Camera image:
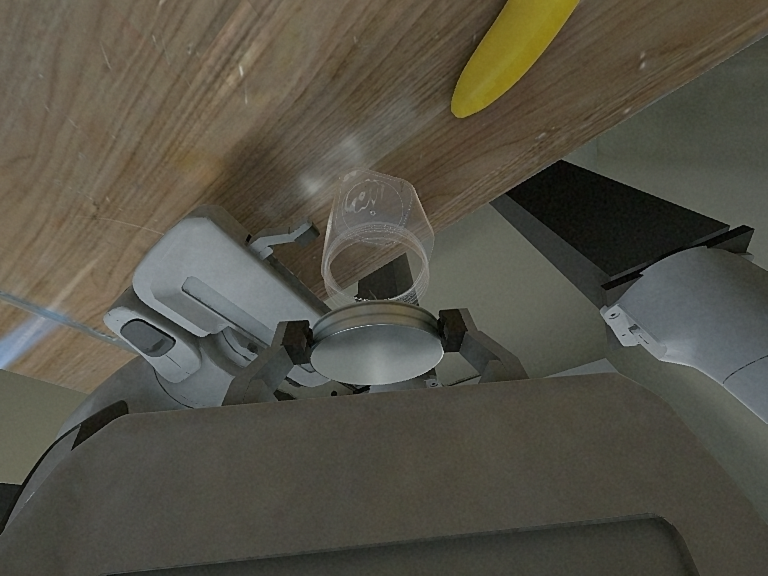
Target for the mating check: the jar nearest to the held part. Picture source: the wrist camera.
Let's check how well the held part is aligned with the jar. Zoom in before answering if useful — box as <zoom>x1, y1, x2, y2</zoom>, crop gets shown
<zoom>240, 170, 480, 410</zoom>
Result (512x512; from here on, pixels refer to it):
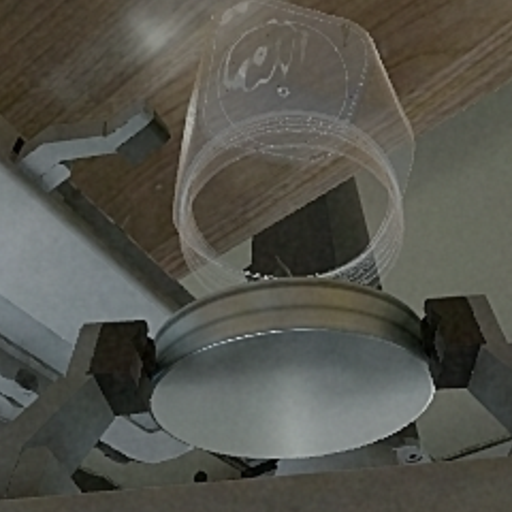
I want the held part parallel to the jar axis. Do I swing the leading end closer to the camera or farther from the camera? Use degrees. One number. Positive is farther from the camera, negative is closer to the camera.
+8
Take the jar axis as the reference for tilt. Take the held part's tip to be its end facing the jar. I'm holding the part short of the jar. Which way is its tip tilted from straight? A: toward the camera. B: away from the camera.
A
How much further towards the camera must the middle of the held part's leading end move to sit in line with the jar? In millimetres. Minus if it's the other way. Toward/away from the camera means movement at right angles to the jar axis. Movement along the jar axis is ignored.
+16.4
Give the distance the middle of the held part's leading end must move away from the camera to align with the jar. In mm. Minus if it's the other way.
-16.4
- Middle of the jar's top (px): [293, 243]
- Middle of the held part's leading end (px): [291, 361]
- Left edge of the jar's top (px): [180, 249]
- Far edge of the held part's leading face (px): [295, 418]
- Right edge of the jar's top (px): [405, 236]
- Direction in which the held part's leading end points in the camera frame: [-0.07, -0.75, 0.66]
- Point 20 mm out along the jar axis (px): [296, 284]
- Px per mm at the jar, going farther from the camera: 2.3
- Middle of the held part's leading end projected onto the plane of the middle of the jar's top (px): [286, 278]
